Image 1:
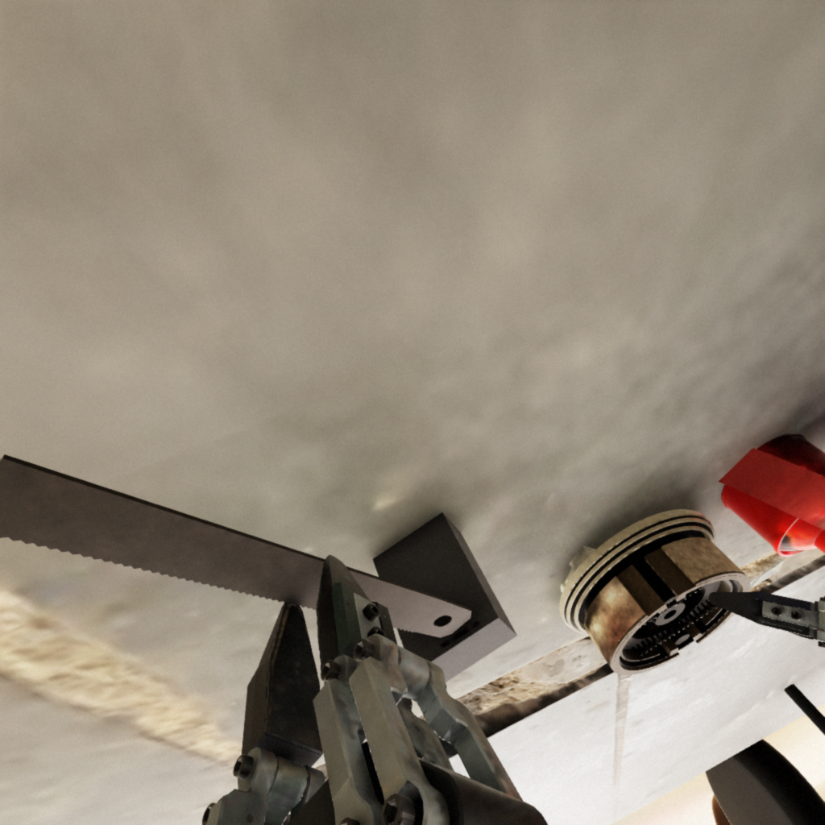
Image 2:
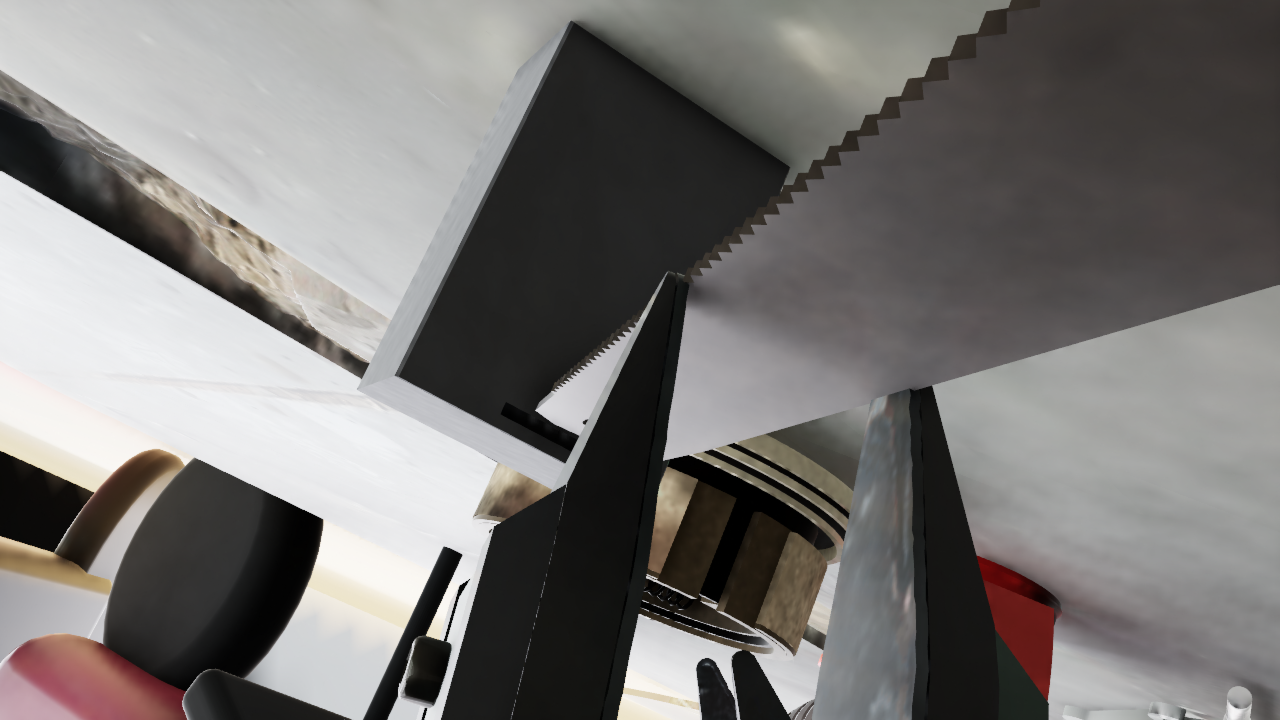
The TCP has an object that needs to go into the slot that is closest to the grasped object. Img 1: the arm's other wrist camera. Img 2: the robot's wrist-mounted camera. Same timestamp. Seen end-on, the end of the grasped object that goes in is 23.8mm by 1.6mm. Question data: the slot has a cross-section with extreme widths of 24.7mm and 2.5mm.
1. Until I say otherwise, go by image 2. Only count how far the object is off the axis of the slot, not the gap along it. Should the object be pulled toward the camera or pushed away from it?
pulled

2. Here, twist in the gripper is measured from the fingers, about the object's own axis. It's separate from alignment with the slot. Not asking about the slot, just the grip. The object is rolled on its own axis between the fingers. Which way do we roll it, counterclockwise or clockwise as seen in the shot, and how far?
Counterclockwise, 7°

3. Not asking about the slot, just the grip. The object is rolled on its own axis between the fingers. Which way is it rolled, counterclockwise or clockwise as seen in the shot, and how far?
Clockwise, 7°

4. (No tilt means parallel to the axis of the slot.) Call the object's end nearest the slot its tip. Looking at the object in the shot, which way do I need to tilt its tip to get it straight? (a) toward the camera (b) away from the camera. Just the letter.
a

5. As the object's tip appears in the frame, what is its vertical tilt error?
Tip tilted down
